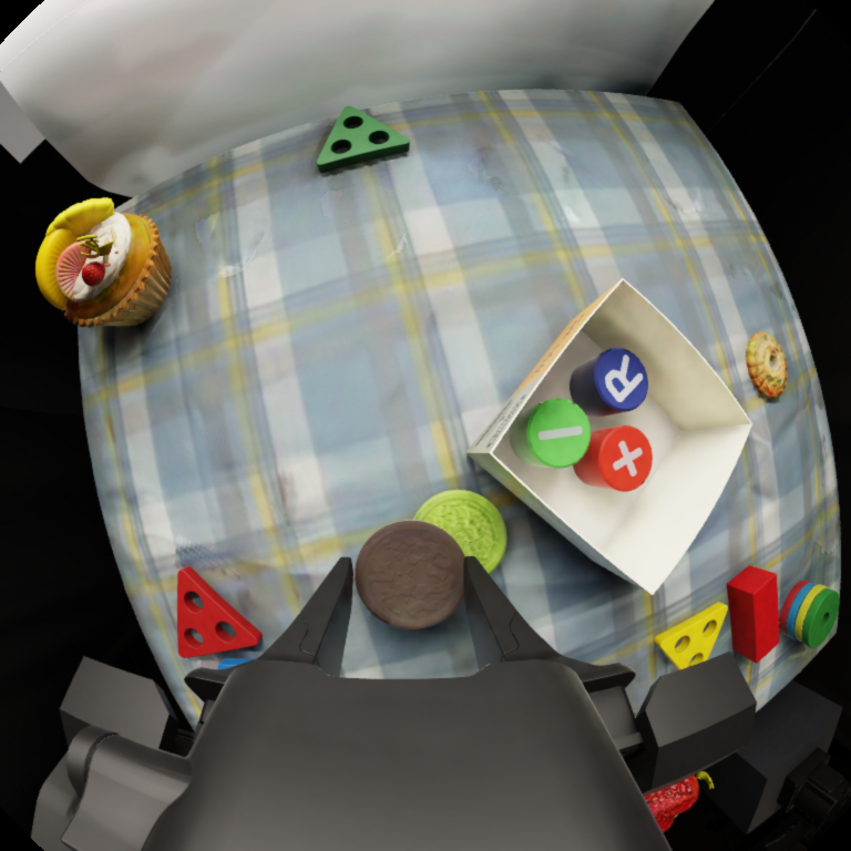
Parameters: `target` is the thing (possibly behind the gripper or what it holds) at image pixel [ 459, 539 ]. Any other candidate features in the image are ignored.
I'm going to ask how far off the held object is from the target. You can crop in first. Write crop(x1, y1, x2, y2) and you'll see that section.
crop(230, 380, 590, 740)
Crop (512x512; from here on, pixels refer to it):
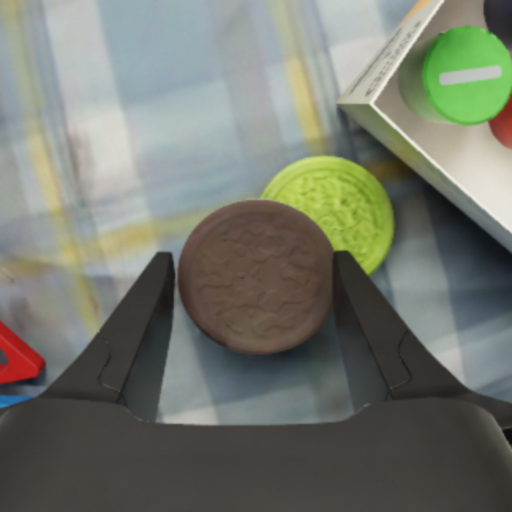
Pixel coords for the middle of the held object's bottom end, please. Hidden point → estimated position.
(258, 275)
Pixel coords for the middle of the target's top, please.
(326, 227)
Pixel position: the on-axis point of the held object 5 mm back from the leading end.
(258, 278)
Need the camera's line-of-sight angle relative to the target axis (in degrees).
15 degrees
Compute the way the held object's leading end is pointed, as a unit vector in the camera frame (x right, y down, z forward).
[-0.04, 0.20, 0.98]
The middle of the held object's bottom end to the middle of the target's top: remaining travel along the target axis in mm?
Hard to tell when looking along the axis: about 6 to 25 mm. A look from the side would settle it.
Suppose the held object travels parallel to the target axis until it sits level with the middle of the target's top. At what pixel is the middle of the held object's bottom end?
(258, 258)
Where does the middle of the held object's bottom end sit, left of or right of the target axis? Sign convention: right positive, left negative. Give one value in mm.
-22
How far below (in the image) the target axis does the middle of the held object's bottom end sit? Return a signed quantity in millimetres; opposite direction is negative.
10
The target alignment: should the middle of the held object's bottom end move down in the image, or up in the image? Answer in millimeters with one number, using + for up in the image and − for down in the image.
10
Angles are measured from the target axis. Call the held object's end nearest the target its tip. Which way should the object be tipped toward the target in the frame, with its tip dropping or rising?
rising
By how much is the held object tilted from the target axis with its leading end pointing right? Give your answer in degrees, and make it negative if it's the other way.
0
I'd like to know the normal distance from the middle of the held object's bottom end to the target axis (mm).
24 mm
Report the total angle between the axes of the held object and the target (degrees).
8 degrees
